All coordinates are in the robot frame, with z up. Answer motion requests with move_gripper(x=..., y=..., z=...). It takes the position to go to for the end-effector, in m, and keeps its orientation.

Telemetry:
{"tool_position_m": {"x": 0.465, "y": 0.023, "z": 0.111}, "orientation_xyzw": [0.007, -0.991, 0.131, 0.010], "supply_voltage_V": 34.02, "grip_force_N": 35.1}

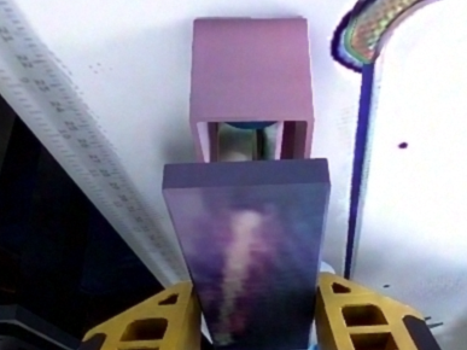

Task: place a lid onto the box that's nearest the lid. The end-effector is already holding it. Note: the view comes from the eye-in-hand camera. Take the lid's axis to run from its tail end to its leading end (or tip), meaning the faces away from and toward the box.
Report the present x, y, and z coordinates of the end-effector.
{"x": 0.465, "y": 0.023, "z": 0.111}
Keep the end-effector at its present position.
move_gripper(x=0.465, y=0.023, z=0.111)
